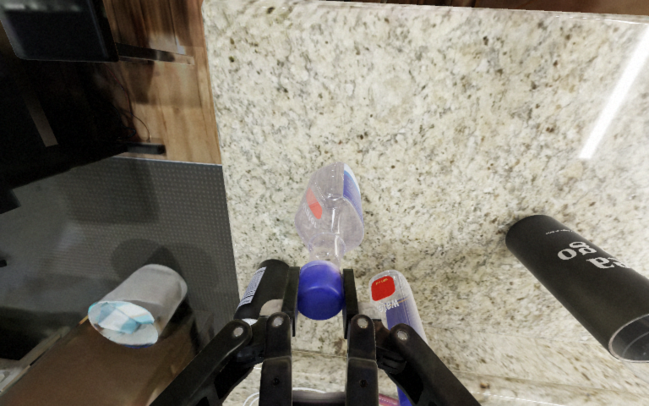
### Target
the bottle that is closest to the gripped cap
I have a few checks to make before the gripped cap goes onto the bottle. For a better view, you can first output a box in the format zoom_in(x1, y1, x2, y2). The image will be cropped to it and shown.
zoom_in(280, 210, 400, 330)
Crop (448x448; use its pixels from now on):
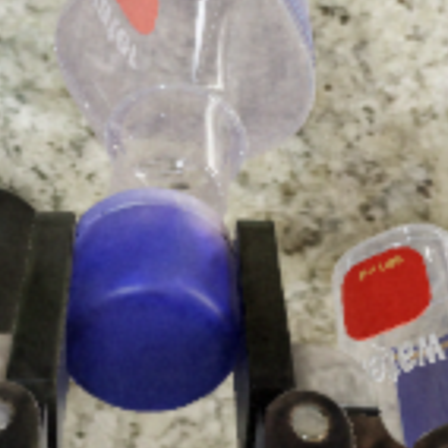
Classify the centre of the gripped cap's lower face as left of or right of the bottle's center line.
left
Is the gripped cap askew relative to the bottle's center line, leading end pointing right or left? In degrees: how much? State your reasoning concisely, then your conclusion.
Leading end at [151, 254]
20 mm back along its center line: [149, 339]
If it were straight, that would be at [138, 340]
The difference has a component of 10.0 px right
At about 6.11 px/mm, that's 10.0 / 6.11 = 1.6 mm
Its rear end leans asin(1.6 / 20) = 5° that way, so its leading end points left
Answer: 5° left
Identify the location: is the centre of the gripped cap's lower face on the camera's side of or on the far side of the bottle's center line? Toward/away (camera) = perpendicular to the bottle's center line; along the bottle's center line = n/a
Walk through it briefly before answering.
Leading end at [151, 254], bottle at [168, 198]
Gap along the axis ≈ 23.6 mm
Pushed straight on, it lands at [162, 172]
Its miss has a component of 24.9 px towards the camera
Scale that way ≈ 3.81 px/mm
Offset = 24.9 / 3.81 = 6.5 mm
Answer: camera's side
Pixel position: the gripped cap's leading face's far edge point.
[143, 316]
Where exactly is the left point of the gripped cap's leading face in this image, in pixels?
[67, 246]
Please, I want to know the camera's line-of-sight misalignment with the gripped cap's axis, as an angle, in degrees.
42
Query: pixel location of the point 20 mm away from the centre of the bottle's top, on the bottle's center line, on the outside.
[159, 267]
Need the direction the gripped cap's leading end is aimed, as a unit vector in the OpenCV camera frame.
[0.00, -0.42, 0.91]
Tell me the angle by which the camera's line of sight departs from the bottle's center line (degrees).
40
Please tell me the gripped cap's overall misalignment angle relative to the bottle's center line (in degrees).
5
